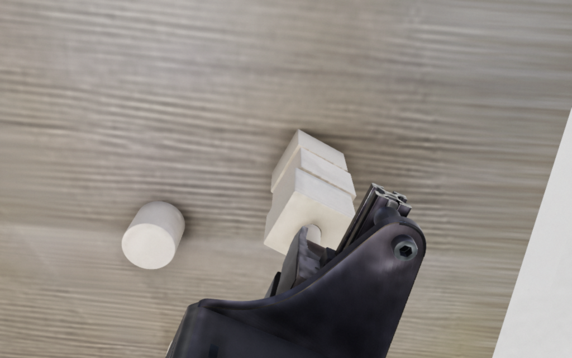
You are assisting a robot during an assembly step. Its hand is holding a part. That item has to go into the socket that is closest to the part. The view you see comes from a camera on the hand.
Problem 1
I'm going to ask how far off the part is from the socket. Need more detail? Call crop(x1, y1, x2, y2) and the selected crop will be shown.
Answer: crop(270, 170, 370, 270)
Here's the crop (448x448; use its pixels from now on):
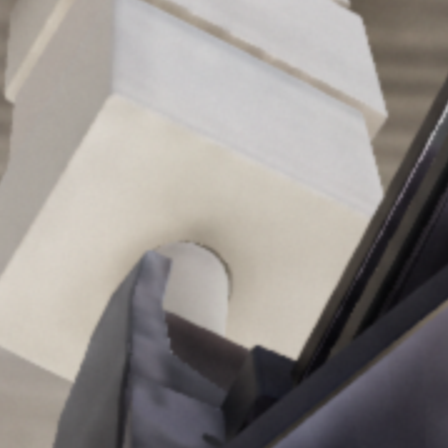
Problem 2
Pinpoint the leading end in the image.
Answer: [182, 283]
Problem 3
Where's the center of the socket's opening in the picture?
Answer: [182, 286]
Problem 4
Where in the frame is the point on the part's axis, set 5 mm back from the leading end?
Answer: [179, 304]
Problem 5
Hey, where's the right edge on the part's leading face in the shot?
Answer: [228, 282]
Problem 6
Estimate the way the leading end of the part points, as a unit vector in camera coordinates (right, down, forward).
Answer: [0.09, -0.28, 0.96]
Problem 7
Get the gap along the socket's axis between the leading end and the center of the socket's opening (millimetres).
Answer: 4.3
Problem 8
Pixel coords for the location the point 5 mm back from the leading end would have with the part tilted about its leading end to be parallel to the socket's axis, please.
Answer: [183, 309]
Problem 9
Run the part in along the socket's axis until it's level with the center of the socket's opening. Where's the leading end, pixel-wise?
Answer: [181, 262]
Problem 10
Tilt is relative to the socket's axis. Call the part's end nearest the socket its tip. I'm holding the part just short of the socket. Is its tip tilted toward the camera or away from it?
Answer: Away from the camera.
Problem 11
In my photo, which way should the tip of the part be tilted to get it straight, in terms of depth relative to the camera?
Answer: Toward the camera
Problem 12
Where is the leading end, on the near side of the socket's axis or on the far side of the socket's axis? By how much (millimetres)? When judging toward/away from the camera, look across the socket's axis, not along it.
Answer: 2.5 mm to the near side
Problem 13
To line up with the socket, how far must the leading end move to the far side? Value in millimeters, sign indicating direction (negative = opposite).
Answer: 2.5
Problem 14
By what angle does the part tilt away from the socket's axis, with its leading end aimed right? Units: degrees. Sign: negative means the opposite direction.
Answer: 4
